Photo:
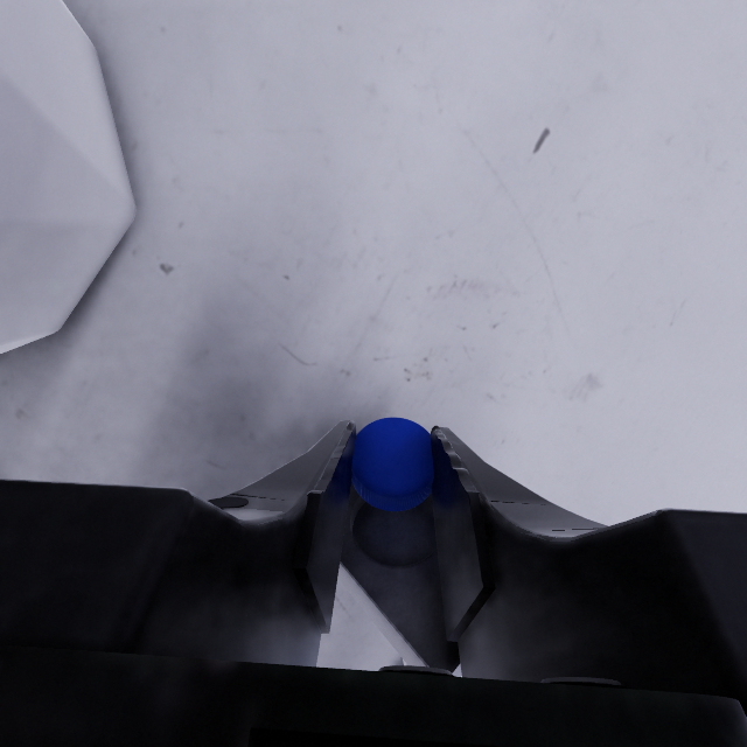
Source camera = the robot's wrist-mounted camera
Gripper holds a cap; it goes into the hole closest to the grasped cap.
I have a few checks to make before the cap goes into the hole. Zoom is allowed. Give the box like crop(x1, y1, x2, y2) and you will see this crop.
crop(260, 380, 500, 620)
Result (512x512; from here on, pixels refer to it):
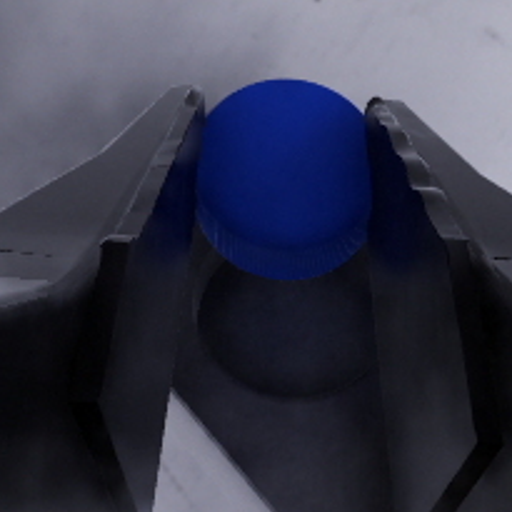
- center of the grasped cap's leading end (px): x=284, y=191
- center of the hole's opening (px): x=292, y=296
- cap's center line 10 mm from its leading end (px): x=286, y=161
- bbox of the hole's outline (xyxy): [192, 209, 395, 399]
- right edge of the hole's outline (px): x=394, y=290
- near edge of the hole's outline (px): x=299, y=399
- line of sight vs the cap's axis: 27.5 deg
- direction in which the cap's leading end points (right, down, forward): [0.00, 0.65, 0.76]
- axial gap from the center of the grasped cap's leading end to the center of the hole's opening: 11.0 mm
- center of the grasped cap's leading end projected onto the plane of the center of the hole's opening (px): x=287, y=227
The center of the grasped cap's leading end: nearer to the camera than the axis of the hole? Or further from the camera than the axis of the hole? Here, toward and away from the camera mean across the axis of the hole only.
further
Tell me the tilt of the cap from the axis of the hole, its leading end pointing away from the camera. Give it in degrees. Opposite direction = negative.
7.9
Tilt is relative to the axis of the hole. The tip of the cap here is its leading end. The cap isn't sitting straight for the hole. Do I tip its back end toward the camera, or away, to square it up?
Away
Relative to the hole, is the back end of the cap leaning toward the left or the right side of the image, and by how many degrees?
Toward the right side, 3.7 degrees
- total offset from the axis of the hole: 13.0 mm
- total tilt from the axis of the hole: 8.7 deg
